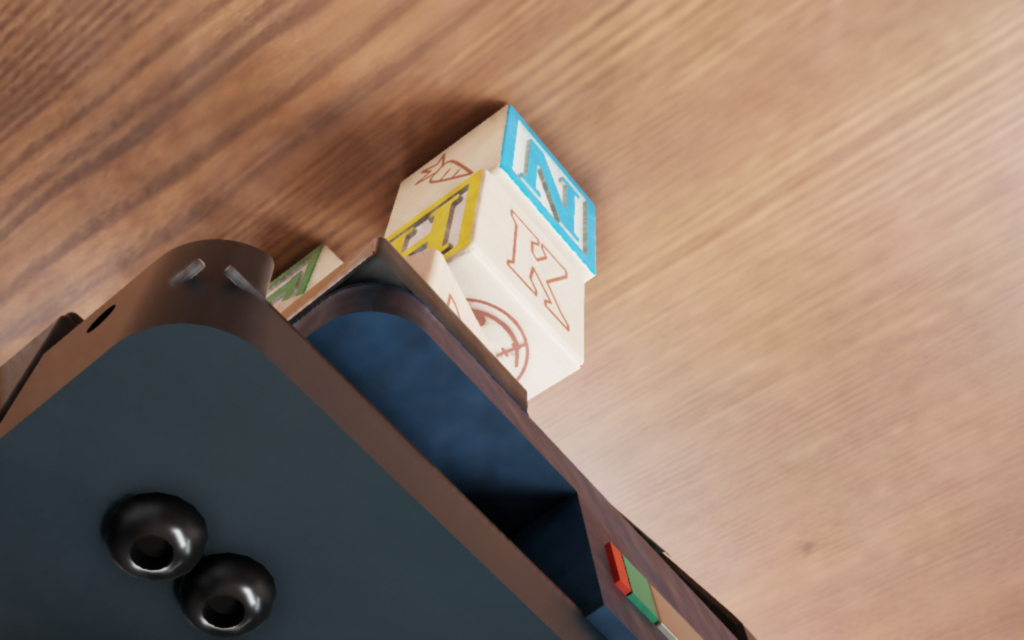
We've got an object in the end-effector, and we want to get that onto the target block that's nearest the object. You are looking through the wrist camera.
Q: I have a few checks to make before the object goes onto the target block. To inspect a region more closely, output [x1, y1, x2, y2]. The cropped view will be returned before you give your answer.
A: [110, 0, 730, 620]
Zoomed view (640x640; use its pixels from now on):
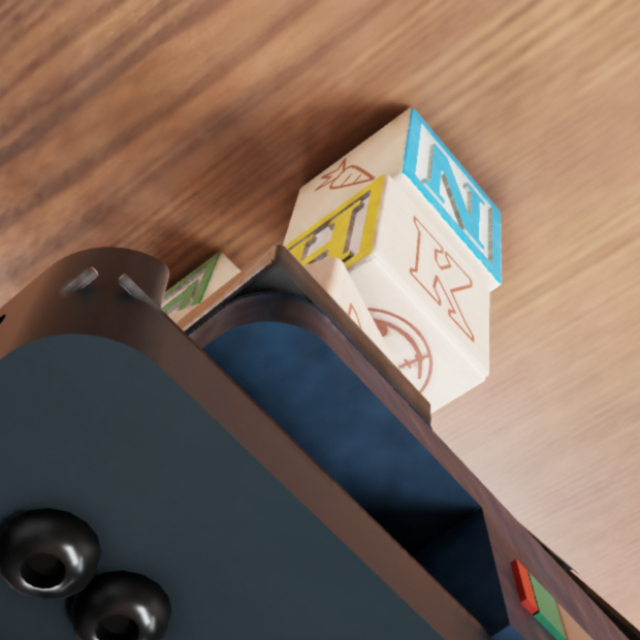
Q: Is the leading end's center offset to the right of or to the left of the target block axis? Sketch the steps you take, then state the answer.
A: Leading end at (295, 358), target block at (363, 363)
Gap along the axis ≈ 5.8 mm
Pushed straight on, it lands at (300, 338)
Its miss has a component of 67.1 px to the left
Scale that way ≈ 6.14 px/mm
Offset = 67.1 / 6.14 = 10.9 mm
=> Left
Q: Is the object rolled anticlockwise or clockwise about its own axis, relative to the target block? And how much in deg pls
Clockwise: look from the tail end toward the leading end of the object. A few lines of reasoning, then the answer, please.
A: Across its leading end, its midline runs from (213, 385) to (380, 330)
Matched to the target block, that would run from (228, 403) to (366, 310)
So it's rolled about 15° clockwise
=> 15 degrees clockwise
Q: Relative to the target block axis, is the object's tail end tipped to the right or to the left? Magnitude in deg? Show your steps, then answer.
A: Leading end at (295, 358)
10 mm back along its center line: (284, 395)
If it were straight, that would be at (285, 396)
The difference has a component of 1.0 px to the left
At about 6.65 px/mm, that's 1.0 / 6.65 = 0.2 mm
Its tail end leans asin(0.2 / 10) = 1° that way, so its leading end points to the right
=> 1 degree left
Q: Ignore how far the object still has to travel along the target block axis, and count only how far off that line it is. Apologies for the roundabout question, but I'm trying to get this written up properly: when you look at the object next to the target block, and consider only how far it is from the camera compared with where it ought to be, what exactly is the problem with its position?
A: It's too close to the camera
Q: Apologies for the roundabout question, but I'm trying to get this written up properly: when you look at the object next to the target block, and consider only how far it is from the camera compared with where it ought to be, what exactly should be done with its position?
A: Move it farther from the camera
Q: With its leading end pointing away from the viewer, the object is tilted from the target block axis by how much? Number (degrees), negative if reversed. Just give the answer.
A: 0
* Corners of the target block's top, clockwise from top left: (235, 346), (372, 250), (491, 379), (355, 462)
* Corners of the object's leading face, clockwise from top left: (167, 312), (338, 251), (418, 402), (256, 453)
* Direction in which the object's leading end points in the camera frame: [0.07, -0.54, 0.84]
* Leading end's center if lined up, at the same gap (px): (360, 383)
